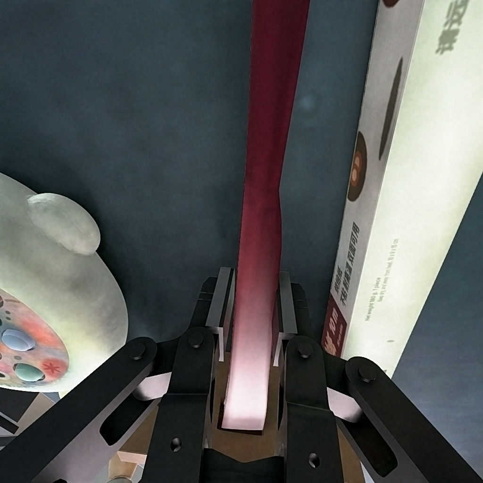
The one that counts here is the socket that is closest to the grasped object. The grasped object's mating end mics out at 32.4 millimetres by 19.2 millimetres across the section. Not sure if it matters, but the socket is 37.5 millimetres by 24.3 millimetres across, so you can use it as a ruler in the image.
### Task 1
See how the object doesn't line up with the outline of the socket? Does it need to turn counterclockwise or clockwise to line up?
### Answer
clockwise
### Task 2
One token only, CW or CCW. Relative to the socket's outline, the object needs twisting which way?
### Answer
CW
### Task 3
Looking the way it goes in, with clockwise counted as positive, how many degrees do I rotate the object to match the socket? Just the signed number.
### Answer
+3
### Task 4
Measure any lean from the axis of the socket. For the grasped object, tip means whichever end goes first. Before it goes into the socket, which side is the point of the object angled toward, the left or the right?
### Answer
It's angled toward the right.
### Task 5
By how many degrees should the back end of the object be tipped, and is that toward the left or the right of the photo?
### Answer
3°, toward the right.
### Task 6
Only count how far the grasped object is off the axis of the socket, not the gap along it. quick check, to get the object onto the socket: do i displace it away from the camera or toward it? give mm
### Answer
away from the camera, 2 mm
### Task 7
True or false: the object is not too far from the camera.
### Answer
True
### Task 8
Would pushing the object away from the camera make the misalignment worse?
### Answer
No
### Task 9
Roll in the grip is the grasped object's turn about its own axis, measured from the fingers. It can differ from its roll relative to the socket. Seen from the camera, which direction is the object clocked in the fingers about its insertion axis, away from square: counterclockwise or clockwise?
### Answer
counterclockwise
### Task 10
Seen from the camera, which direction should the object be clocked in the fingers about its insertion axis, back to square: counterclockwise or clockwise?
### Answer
clockwise
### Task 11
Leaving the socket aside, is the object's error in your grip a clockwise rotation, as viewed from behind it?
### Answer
No
